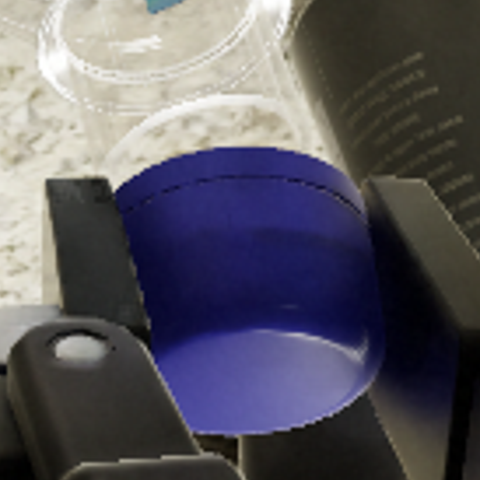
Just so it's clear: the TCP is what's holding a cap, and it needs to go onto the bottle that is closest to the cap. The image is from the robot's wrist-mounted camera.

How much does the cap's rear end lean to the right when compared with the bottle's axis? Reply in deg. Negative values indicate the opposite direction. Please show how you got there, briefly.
Leading end at (227, 224)
10 mm back along its center line: (237, 301)
If it were straight, that would be at (251, 300)
The difference has a component of 13.5 px to the left
At about 9.38 px/mm, that's 13.5 / 9.38 = 1.4 mm
Its rear end leans asin(1.4 / 10) = 8° that way, so its leading end points to the right
Answer: -8
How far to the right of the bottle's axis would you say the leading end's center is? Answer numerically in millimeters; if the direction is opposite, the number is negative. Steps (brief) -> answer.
Leading end at (227, 224), bottle at (205, 165)
Gap along the axis ≈ 8.5 mm
Pushed straight on, it lands at (208, 164)
Its miss has a component of 3.7 px to the right
Scale that way ≈ 8.75 px/mm
Offset = 3.7 / 8.75 = 0.4 mm
Answer: +0.4
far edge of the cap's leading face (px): (248, 291)
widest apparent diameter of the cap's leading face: 271 px
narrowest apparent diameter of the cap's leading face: 149 px
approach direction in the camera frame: [-0.14, -0.76, 0.63]
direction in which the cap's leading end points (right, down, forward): [0.00, -0.78, 0.63]
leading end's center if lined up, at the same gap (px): (224, 225)
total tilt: 8°
